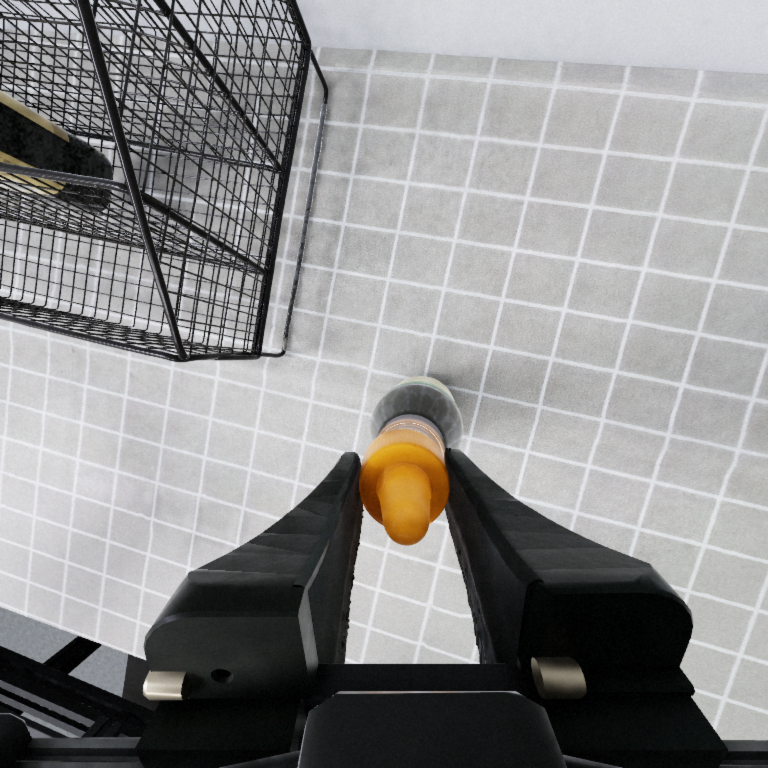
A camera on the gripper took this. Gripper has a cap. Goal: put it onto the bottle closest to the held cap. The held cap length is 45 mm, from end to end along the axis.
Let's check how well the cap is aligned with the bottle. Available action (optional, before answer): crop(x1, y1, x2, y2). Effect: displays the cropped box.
crop(340, 390, 500, 550)
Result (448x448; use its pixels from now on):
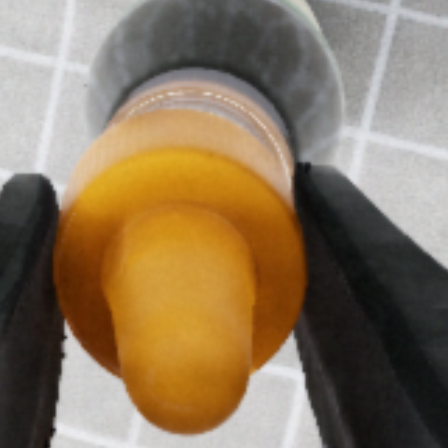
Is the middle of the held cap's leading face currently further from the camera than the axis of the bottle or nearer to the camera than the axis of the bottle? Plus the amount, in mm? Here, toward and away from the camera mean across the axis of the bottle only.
nearer, 0.2 mm
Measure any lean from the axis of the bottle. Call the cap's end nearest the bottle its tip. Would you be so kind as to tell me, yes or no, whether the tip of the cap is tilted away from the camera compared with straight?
Yes
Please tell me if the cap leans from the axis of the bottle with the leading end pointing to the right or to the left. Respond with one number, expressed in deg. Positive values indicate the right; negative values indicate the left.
-6
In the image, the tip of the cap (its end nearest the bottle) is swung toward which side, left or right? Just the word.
left
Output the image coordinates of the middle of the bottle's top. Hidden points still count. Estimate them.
(190, 185)
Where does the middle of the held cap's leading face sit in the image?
(177, 221)
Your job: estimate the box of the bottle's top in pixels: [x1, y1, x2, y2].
[108, 102, 275, 267]
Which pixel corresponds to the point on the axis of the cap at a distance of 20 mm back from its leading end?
(180, 281)
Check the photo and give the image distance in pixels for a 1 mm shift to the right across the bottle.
6.5
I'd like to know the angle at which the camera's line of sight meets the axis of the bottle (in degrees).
18°
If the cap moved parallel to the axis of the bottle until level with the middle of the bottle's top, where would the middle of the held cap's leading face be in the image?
(187, 183)
